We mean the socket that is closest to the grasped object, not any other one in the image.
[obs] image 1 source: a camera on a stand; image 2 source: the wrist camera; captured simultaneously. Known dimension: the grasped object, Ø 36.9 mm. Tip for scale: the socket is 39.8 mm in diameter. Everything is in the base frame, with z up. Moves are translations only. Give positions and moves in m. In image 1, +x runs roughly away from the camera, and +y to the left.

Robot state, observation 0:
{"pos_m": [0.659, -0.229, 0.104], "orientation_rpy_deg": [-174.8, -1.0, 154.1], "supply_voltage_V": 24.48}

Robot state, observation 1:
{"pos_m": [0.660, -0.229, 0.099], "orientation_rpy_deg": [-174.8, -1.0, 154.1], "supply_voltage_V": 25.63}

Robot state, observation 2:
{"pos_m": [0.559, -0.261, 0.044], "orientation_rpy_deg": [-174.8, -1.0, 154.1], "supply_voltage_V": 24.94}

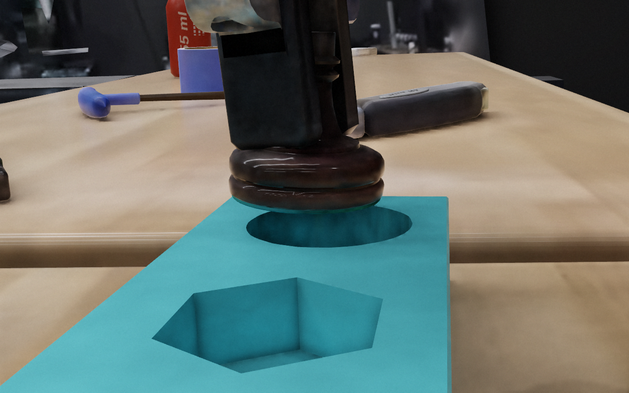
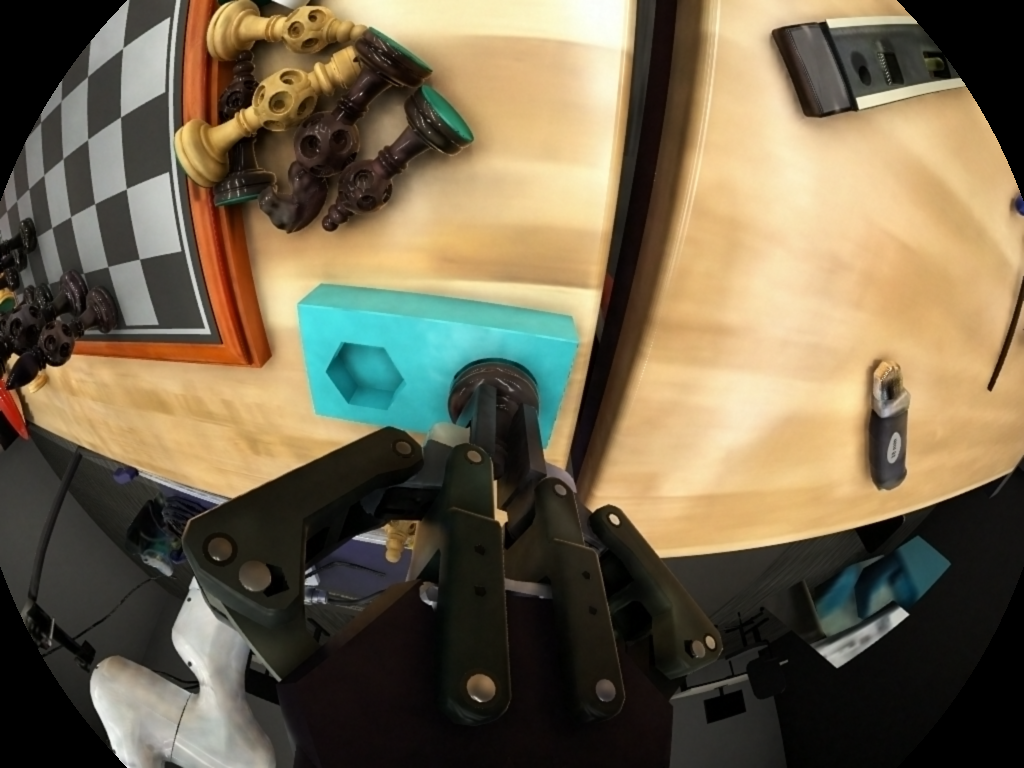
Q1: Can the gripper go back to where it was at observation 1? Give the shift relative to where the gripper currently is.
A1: [0.101, 0.032, 0.055]
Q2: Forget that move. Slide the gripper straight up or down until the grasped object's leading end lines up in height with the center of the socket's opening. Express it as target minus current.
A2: [0.000, 0.000, -0.007]
